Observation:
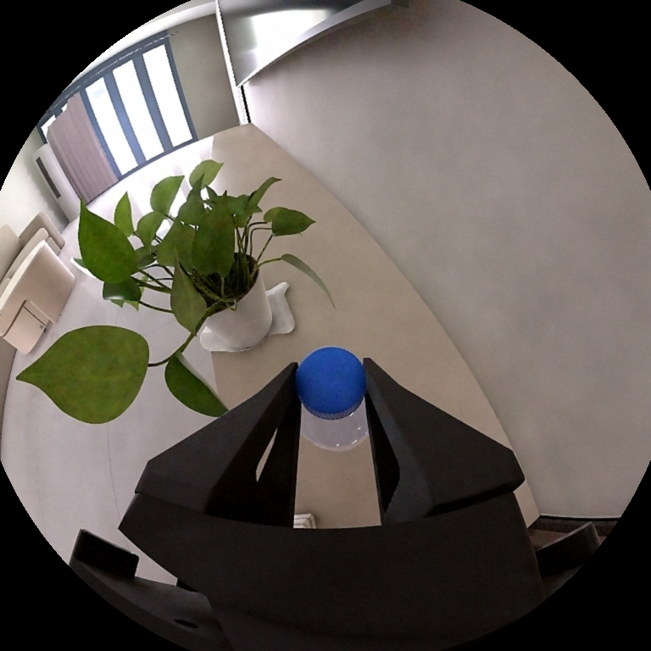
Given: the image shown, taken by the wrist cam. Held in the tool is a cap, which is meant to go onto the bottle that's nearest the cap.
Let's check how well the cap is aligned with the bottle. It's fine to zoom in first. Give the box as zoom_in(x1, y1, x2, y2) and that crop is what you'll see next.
zoom_in(260, 330, 430, 500)
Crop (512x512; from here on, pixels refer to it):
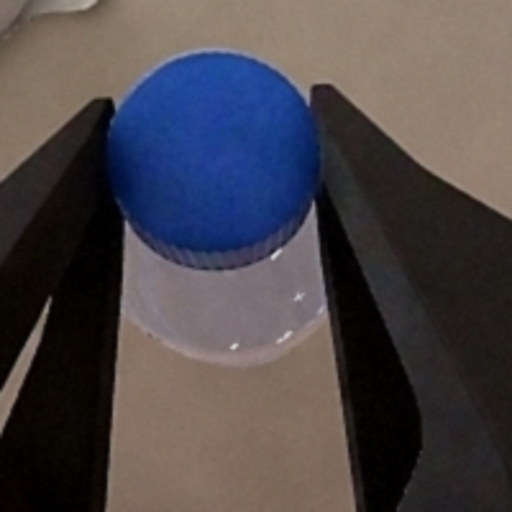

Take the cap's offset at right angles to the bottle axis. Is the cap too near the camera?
Yes

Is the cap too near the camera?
Yes

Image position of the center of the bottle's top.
[208, 119]

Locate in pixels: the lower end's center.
[216, 173]

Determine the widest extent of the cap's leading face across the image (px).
201 px

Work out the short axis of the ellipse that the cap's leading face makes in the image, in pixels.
189 px

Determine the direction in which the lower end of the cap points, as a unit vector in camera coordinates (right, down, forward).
[0.07, 0.52, 0.85]

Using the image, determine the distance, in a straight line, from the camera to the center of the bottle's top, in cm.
11.6 cm

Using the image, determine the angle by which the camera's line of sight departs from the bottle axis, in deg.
22°

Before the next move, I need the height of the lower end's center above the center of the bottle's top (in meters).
0.005 m

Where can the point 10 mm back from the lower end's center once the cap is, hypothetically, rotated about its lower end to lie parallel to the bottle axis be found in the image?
[212, 151]

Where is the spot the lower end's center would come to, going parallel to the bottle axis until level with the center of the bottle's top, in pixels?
[218, 182]
